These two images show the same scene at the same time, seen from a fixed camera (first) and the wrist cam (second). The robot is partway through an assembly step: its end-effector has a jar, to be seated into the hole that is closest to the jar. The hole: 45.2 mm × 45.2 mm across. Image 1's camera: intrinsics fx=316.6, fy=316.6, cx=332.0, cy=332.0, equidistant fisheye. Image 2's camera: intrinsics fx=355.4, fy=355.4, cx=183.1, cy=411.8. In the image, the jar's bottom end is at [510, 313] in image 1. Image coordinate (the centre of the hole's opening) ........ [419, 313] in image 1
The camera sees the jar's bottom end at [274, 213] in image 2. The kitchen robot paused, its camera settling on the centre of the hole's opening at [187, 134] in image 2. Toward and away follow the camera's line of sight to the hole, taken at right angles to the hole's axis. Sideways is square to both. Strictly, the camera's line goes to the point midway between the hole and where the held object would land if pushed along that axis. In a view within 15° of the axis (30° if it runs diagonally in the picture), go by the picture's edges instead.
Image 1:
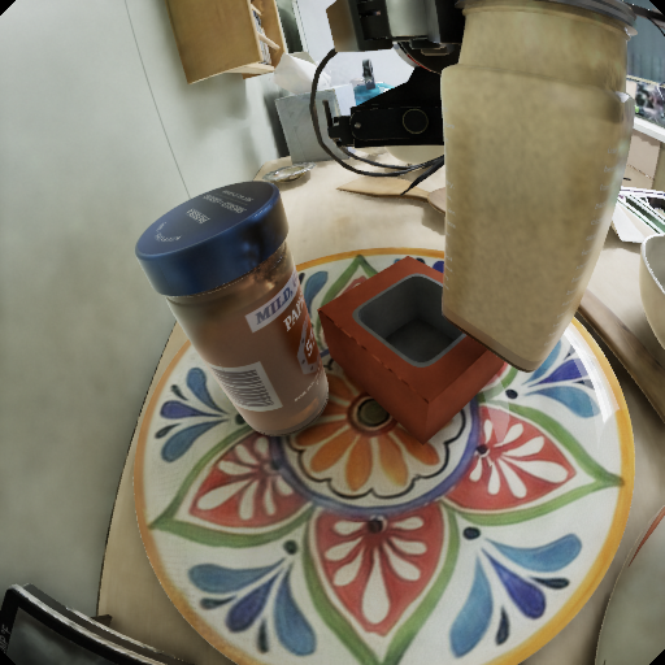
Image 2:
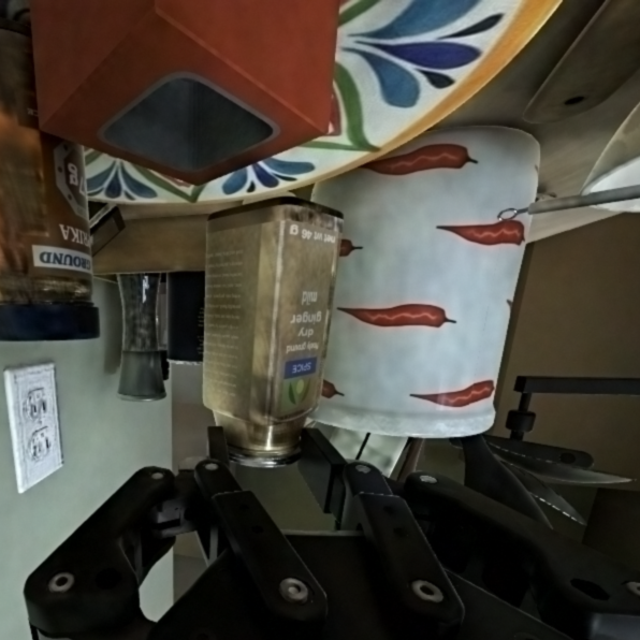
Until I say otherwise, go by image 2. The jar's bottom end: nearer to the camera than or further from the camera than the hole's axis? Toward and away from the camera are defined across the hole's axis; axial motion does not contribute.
Further

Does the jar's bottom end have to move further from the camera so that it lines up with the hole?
No

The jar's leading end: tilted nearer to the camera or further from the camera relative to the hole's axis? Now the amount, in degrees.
4° nearer

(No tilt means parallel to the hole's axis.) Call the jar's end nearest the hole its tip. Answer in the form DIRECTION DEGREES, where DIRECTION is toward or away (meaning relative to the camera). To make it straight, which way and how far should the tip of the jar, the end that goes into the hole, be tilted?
away 4

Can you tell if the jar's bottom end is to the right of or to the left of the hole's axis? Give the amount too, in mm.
33.3 mm right

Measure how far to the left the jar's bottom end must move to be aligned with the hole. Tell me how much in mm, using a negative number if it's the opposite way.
33.3

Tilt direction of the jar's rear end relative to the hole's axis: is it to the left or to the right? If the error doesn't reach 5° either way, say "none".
none
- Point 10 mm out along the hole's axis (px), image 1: [419, 296]
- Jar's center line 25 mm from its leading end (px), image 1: [524, 260]
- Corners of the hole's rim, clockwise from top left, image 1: [351, 314], [416, 272], [486, 312], [421, 368]
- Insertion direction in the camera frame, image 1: [0.18, 0.69, 0.70]
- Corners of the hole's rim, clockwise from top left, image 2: [95, 136], [181, 69], [281, 132], [191, 173]
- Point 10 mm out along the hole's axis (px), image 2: [187, 167]
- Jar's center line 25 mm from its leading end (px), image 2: [269, 278]
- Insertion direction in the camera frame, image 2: [0.00, -0.97, -0.24]
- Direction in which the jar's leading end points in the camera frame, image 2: [0.01, -0.95, -0.30]
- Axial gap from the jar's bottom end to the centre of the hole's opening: 19.0 mm
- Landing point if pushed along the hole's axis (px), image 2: [277, 160]
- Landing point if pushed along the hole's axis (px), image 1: [501, 346]

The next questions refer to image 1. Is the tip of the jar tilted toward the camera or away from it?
away

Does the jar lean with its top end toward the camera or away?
toward
